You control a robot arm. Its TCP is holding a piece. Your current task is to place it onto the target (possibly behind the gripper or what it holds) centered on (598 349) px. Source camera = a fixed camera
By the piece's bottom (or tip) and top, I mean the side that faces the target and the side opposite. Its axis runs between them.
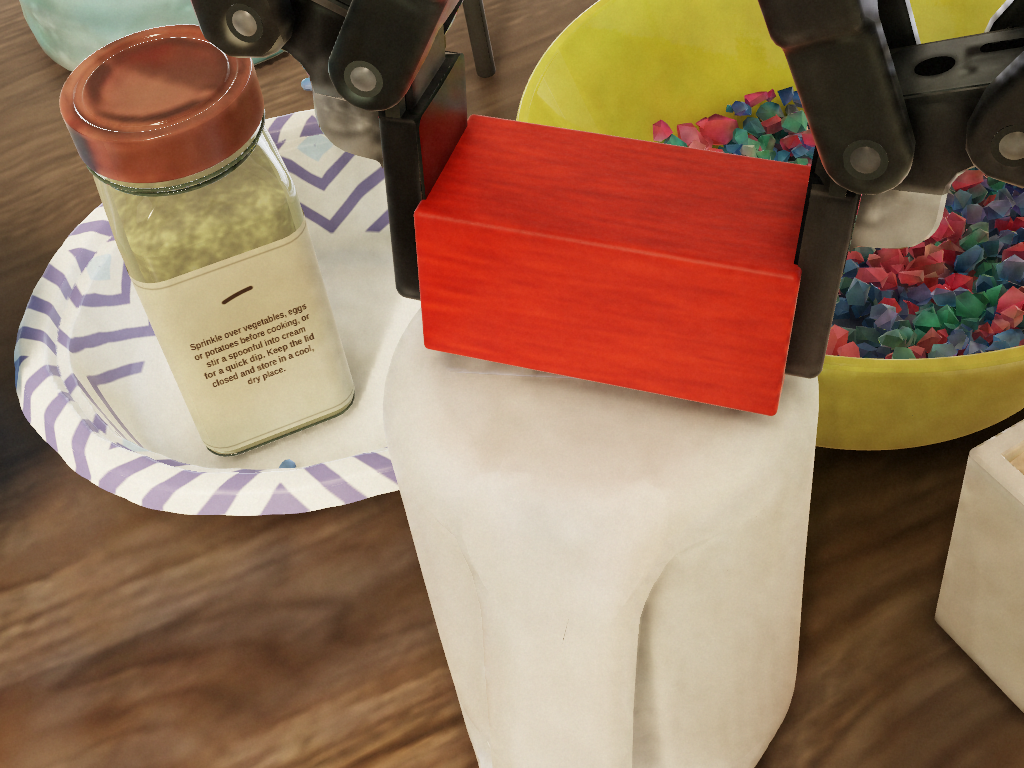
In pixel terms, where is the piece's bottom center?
(614, 327)

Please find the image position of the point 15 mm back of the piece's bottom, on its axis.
(617, 259)

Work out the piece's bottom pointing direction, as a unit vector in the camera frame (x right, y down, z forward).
[0.02, 0.72, 0.69]

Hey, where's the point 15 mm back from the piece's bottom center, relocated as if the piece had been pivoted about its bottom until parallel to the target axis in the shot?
(609, 263)

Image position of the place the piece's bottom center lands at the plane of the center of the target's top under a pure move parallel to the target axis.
(616, 346)

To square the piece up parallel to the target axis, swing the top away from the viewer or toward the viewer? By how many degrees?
Toward, 4°

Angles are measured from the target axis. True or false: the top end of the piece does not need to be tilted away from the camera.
True

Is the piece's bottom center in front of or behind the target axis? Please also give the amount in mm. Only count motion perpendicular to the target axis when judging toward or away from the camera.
0 mm

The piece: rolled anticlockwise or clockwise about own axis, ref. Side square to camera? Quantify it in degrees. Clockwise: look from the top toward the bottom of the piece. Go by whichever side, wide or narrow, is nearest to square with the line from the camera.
Clockwise, 12°

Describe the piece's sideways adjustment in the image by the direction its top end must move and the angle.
Left, 6°

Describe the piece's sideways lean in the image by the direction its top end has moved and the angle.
Right, 6°
